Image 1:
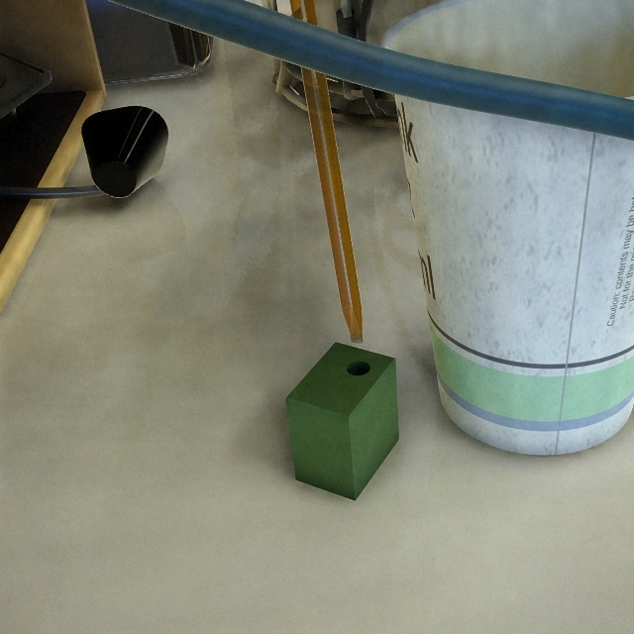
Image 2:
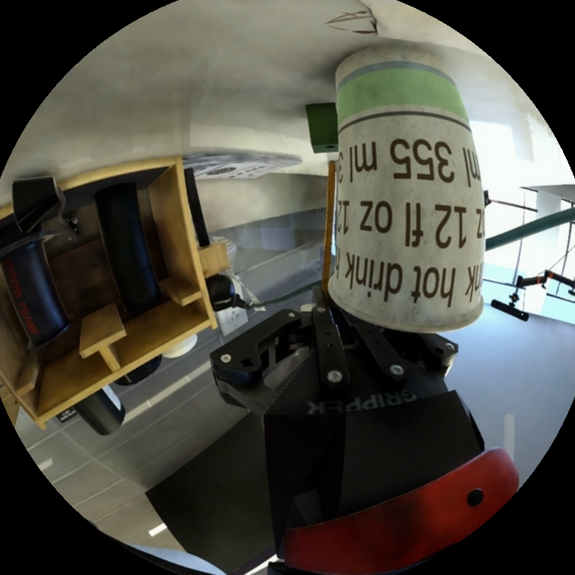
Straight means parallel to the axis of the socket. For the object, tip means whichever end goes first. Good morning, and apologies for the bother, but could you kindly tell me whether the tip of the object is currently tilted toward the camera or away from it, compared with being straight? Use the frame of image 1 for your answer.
Toward
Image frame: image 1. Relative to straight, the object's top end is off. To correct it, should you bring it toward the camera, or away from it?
toward
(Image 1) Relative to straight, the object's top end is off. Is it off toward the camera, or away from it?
away
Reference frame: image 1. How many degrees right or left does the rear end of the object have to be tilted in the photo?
5° right.
